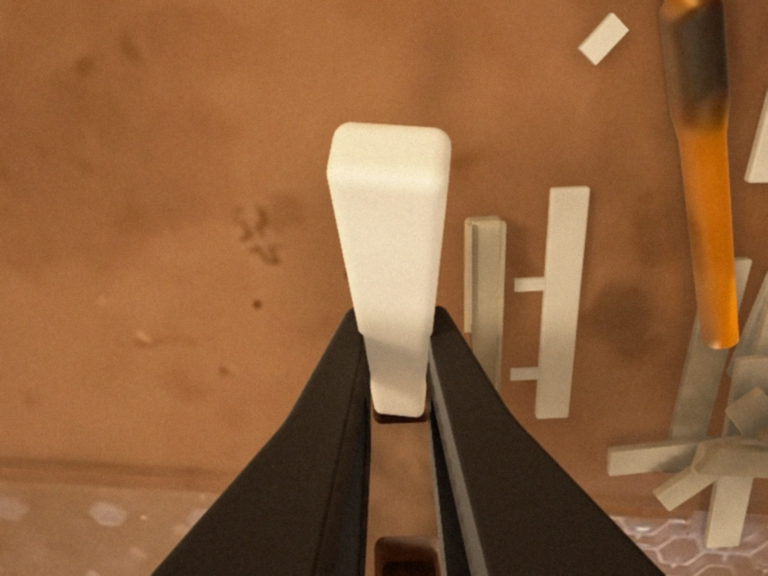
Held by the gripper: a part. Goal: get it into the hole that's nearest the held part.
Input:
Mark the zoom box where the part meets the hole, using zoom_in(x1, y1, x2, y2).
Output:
zoom_in(340, 270, 520, 450)
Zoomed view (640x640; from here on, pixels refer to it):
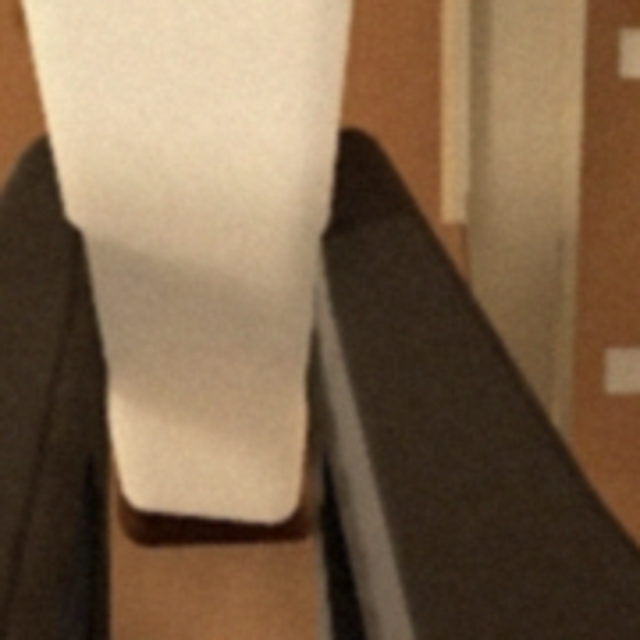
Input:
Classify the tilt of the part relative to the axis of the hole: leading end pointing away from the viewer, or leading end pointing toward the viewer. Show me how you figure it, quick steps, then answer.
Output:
If it were straight, the part would be seen about 22° from end-on
It's seen about 15° from end-on
Its rear end leans 22 - 15 = 7° toward the viewer, so its leading end points away from the viewer
=> away
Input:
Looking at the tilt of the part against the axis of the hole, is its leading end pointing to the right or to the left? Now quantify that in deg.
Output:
0°
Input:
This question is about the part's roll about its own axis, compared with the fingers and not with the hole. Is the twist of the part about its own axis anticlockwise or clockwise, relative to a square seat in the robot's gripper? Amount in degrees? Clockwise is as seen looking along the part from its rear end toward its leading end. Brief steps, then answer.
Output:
Across its leading end, its midline runs from [127, 458] to [299, 476]
Square in the fingers, that would run from [126, 469] to [300, 465]
So it's rolled about 7° clockwise
=> clockwise, 7°
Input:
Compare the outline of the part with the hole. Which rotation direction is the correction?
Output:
Counterclockwise
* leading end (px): [213, 467]
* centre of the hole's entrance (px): [219, 475]
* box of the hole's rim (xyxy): [116, 405, 327, 548]
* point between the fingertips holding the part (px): [202, 214]
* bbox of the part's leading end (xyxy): [123, 409, 302, 527]
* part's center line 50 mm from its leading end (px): [200, 177]
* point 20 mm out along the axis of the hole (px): [212, 345]
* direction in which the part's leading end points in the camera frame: [0.04, 0.43, 0.90]
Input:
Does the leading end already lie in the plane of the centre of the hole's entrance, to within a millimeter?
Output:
yes
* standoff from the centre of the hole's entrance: 0.8 mm
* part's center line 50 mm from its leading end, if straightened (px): [188, 49]
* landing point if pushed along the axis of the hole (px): [213, 471]
